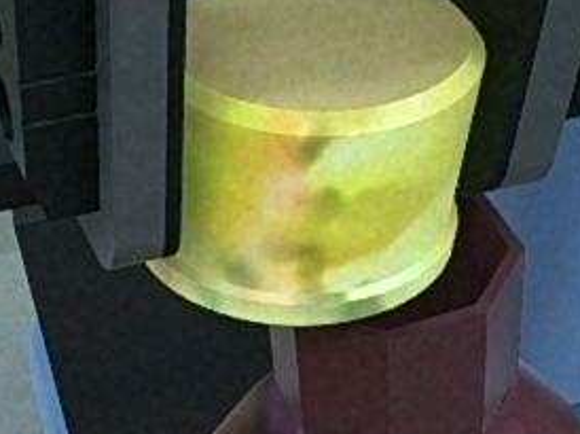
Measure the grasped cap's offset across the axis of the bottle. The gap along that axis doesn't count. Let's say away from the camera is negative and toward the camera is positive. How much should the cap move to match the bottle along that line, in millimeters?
-2.9 mm

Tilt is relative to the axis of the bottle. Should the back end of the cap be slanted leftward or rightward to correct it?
It should be slanted leftward.

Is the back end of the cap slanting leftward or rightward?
It slants rightward.

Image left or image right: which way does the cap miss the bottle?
Image left

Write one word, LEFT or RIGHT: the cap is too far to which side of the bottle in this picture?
LEFT

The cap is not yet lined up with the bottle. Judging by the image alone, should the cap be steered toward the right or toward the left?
Toward the right

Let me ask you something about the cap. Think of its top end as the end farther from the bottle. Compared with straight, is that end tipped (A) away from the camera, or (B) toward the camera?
A
